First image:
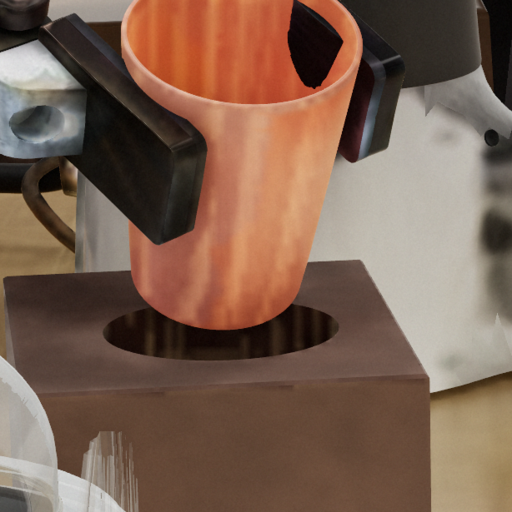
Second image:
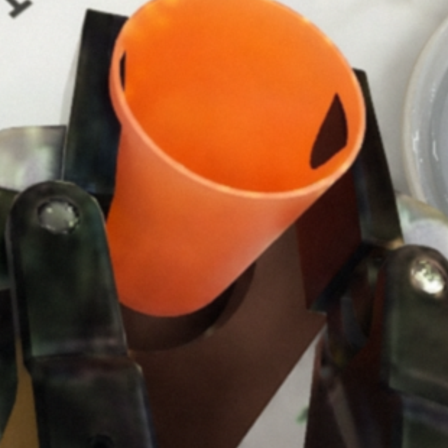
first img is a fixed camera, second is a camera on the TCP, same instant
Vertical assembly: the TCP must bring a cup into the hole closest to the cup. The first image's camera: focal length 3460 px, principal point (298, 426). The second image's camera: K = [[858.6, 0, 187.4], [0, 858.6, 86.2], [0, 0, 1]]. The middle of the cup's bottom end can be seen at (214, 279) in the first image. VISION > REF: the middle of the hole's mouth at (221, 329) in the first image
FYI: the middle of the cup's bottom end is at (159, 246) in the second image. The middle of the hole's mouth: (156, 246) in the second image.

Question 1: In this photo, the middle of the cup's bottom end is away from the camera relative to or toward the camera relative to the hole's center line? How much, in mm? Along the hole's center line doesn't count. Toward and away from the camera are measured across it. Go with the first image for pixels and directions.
0.5 mm away

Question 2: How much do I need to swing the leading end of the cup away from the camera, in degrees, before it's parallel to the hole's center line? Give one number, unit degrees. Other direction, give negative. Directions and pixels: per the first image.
-25

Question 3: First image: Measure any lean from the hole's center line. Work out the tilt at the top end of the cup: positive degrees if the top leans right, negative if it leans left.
+6°

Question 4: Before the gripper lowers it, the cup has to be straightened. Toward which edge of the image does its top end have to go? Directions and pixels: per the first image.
Left

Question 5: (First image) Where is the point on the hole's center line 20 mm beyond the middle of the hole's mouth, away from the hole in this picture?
(217, 218)

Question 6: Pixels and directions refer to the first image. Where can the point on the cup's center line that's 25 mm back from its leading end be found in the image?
(227, 165)

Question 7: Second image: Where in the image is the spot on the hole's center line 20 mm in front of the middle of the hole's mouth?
(160, 234)

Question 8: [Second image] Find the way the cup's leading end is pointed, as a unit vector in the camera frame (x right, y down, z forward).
[-0.27, 0.61, 0.74]

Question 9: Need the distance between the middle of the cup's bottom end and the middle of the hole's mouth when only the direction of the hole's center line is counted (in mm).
8.9

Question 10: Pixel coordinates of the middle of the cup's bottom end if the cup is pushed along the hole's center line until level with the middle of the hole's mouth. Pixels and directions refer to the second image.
(157, 251)

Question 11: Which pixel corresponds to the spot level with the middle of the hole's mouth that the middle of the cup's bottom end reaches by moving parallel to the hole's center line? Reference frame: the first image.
(216, 328)

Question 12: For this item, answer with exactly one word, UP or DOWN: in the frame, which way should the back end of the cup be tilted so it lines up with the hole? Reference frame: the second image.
DOWN

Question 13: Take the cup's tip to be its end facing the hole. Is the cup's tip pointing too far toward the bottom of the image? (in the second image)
Yes
